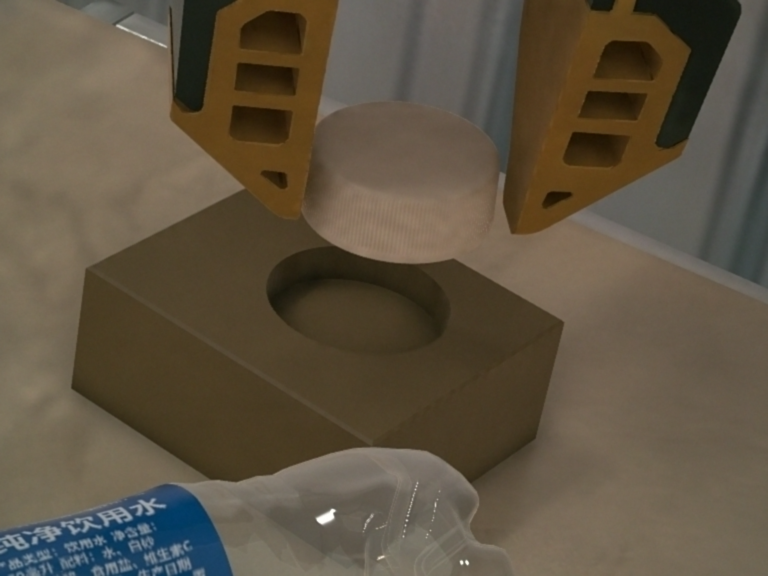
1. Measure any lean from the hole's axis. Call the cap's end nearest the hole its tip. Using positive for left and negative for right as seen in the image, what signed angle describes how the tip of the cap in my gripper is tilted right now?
-3°

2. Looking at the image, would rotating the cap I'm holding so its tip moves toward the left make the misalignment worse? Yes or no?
No

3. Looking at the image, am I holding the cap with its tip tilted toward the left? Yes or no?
No

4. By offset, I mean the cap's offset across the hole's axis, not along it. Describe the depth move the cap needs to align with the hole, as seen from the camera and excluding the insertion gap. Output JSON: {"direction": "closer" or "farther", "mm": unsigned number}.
{"direction": "farther", "mm": 16}

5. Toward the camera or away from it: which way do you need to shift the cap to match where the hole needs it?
Away

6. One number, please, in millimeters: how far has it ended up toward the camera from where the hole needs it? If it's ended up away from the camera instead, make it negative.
+16 mm

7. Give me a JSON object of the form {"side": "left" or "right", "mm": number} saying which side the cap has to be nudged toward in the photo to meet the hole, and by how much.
{"side": "left", "mm": 4}

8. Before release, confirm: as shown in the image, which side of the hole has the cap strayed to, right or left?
Right
